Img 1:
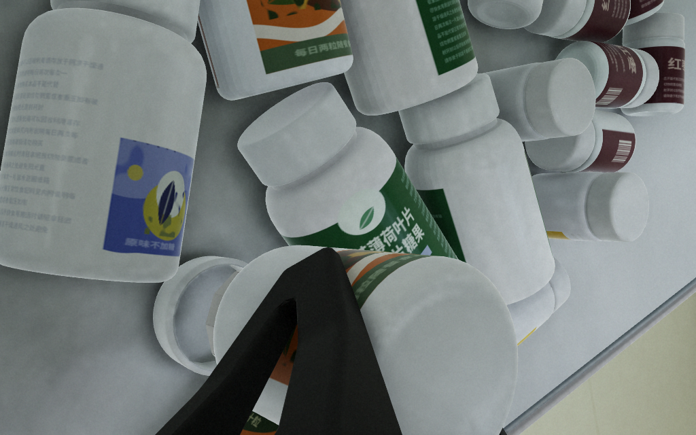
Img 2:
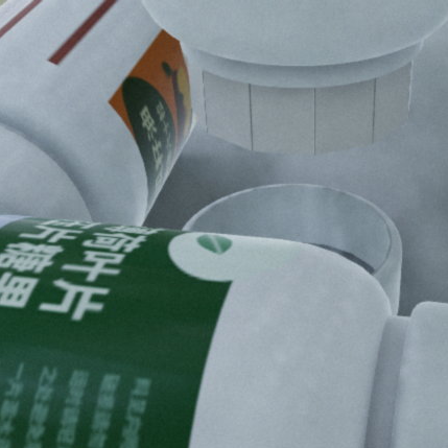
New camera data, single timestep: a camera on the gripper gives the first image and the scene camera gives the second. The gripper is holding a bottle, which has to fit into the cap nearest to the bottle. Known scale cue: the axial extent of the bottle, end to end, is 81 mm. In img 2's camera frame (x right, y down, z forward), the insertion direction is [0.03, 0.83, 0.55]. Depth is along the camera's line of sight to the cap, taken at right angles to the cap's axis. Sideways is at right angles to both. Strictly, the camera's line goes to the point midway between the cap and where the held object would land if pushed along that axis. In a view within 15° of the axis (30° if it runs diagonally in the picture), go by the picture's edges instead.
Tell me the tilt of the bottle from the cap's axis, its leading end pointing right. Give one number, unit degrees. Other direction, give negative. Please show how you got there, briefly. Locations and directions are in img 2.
Leading end at (302, 101)
10 mm back along its center line: (301, 41)
If it were straight, that would be at (300, 41)
The difference has a component of 1.5 px right
At about 6.7 px/mm, that's 1.5 / 6.7 = 0.2 mm
Its tail end leans asin(0.2 / 10) = 1° that way, so its leading end points left
Final answer: -1
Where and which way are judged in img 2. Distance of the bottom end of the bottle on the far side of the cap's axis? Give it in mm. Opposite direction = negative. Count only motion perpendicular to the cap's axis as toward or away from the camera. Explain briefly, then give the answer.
Img 2: leading end at (302, 101), cap at (287, 238)
Img 1: leading end at (259, 320), cap at (224, 317)
Let g be the gap along the axis, d the offset away from img 2's camera, and s the offset to the right in img 2
s ≈ 3.4 mm
In img 2 it looks 21.2 mm out along the axis: 0.83 g + 0.56 d - 0.01 s = 21.2
In img 1 it looks -2.4 mm across the axis (down is positive): 0.97 d - 0.24 s = -2.4
Solving: g = 26.7 mm, d = -1.6 mm
Final answer: -1.6
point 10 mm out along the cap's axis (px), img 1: (238, 322)
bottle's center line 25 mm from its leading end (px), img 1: (302, 333)
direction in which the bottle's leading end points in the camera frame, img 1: [-0.58, -0.01, 0.81]
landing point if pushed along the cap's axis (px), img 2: (306, 243)
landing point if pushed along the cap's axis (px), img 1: (220, 308)
